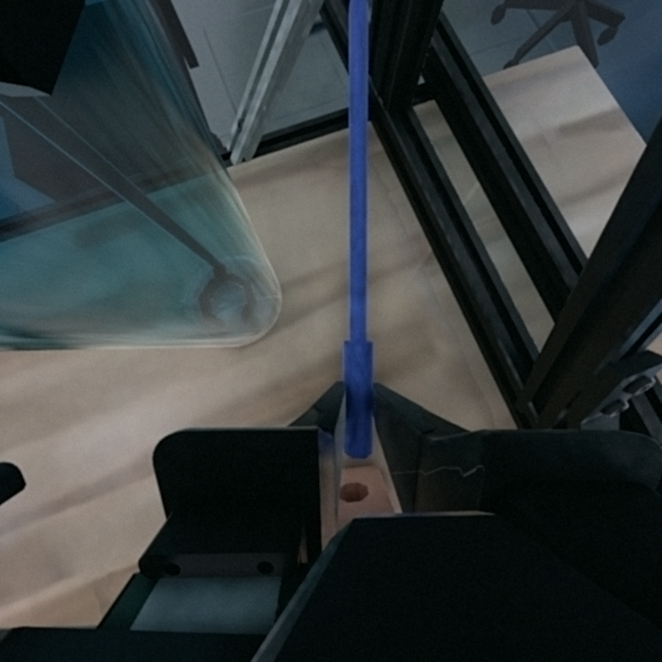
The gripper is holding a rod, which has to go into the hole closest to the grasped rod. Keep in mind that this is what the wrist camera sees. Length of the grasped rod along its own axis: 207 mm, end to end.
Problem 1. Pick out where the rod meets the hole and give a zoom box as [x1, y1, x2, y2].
[250, 340, 460, 550]
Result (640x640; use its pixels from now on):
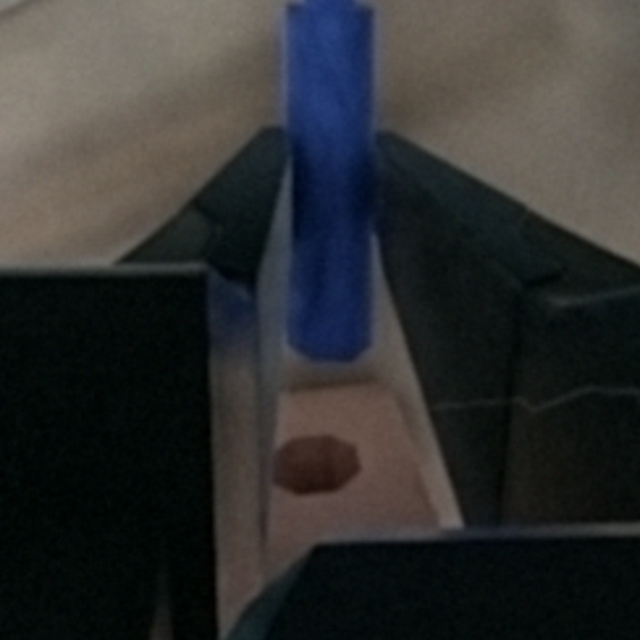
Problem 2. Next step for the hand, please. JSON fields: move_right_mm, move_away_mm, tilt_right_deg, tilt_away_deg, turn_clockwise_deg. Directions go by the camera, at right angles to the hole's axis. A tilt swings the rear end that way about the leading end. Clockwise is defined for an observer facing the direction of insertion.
{"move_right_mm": -4.9, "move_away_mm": 4.0, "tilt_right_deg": -7, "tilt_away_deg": 11, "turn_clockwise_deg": 0}
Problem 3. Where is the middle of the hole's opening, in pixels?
(313, 462)
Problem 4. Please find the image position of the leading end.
(327, 335)
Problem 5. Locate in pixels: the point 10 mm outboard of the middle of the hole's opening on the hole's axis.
(306, 398)
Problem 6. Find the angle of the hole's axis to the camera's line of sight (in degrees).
60°
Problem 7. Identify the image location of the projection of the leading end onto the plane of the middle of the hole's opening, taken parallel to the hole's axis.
(344, 475)
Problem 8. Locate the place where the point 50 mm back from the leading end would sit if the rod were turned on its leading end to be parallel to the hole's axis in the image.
(290, 34)
